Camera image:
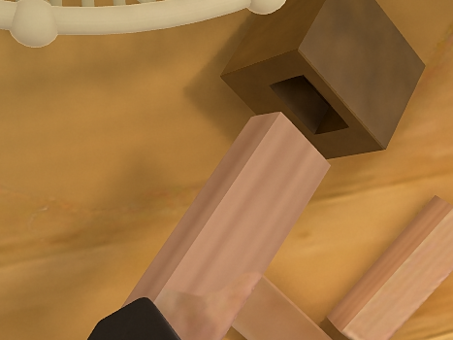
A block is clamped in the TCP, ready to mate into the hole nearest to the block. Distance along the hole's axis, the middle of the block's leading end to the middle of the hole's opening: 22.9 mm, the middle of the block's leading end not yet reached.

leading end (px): (291, 140)
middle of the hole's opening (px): (308, 106)
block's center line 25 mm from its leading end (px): (243, 214)
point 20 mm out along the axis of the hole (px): (281, 157)
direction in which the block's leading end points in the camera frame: [0.54, -0.80, 0.28]
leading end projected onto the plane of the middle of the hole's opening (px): (325, 77)
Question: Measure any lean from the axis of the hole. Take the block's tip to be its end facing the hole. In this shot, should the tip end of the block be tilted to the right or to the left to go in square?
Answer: It should be tilted to the left.
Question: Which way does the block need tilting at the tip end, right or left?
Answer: Left
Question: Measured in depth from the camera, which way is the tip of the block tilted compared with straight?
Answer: Toward the camera
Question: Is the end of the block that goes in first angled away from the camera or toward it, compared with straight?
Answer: toward
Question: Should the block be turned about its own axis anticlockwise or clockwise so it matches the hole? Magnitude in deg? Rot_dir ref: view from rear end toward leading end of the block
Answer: 1 degree clockwise
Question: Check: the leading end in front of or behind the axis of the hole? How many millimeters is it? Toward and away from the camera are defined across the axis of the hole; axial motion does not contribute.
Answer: 15.9 mm in front
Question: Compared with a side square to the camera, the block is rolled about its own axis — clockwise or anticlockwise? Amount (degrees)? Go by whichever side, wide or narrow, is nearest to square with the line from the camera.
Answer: 29 degrees clockwise
